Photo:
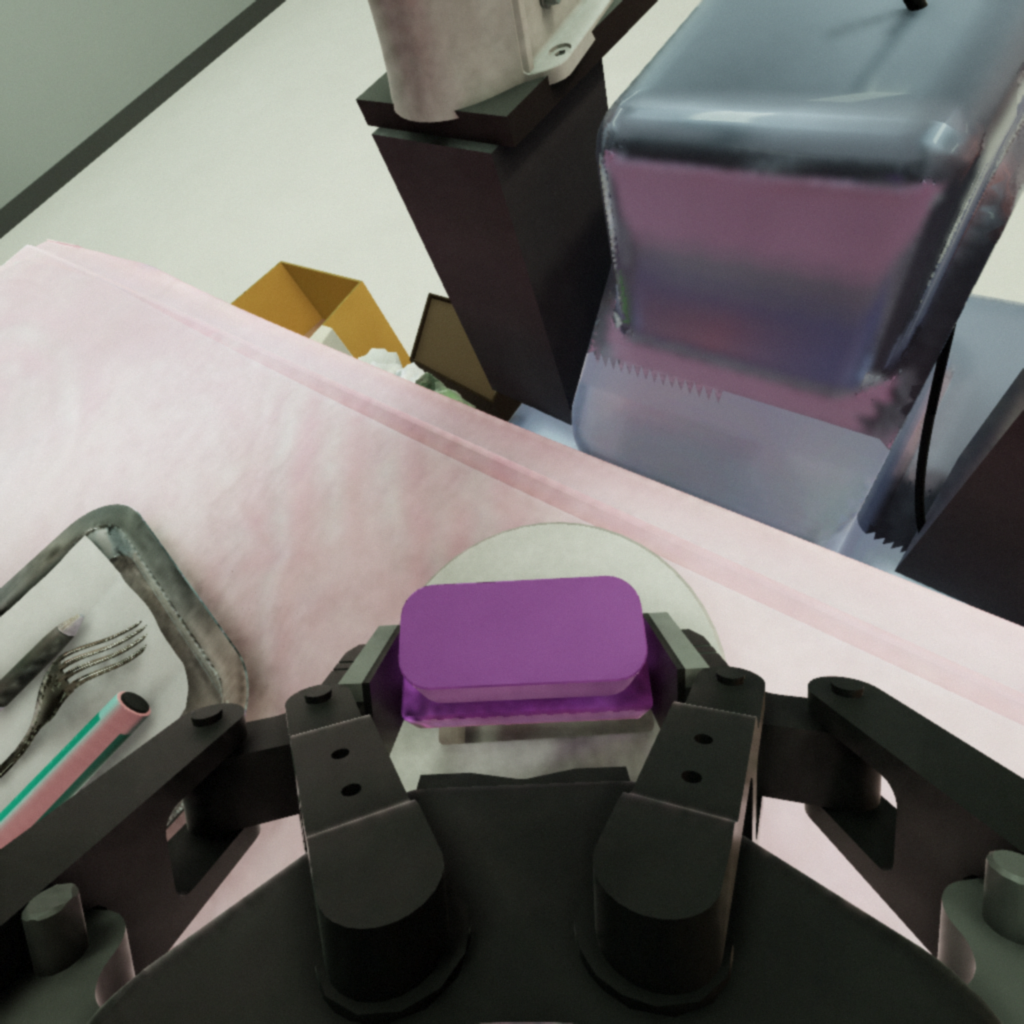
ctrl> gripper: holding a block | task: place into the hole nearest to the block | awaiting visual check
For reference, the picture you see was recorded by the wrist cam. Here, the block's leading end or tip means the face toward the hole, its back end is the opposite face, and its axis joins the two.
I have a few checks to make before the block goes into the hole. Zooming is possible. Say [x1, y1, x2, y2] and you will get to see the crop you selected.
[360, 470, 710, 820]
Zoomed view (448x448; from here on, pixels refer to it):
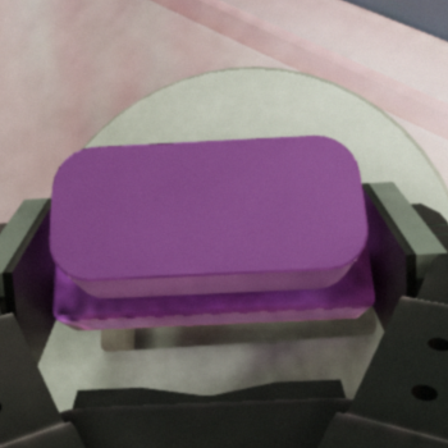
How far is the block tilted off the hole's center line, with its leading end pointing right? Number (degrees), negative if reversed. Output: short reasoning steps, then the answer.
Leading end at (212, 250)
30 mm back along its center line: (207, 216)
If it were straight, that would be at (171, 213)
The difference has a component of 35.6 px right
At about 5.09 px/mm, that's 35.6 / 5.09 = 7.0 mm
Its back end leans asin(7.0 / 30) = 13° that way, so its leading end points left
Final answer: -13
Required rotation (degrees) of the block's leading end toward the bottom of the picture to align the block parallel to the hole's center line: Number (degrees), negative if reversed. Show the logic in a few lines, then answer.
Leading end at (212, 250)
30 mm back along its center line: (207, 216)
If it were straight, that would be at (171, 213)
The difference has a component of 4.6 px toward the bottom of the picture
At about 5.21 px/mm, that's 4.6 / 5.21 = 0.9 mm
Its back end leans asin(0.9 / 30) = 2° that way, so its leading end points toward the top of the picture
Final answer: 2
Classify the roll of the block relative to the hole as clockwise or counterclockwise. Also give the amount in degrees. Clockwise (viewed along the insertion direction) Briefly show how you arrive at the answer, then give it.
Across its leading end, its midline runs from (72, 257) to (352, 244)
Matched to the hole, that would run from (73, 256) to (352, 245)
So it's rolled about 0°
Final answer: 0°
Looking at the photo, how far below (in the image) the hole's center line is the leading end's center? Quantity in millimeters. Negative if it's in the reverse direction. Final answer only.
-1.9
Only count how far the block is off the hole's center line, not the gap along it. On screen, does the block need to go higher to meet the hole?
No
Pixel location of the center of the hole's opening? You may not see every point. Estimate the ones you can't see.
(229, 270)
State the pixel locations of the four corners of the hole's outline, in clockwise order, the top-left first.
(105, 216), (357, 188), (377, 334), (100, 352)
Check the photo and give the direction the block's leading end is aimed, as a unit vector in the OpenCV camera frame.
[0.05, 0.46, 0.89]
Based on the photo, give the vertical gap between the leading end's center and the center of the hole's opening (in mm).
11.6 mm
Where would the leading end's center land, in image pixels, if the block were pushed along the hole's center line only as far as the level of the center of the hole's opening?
(224, 262)
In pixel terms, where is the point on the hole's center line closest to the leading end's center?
(216, 259)
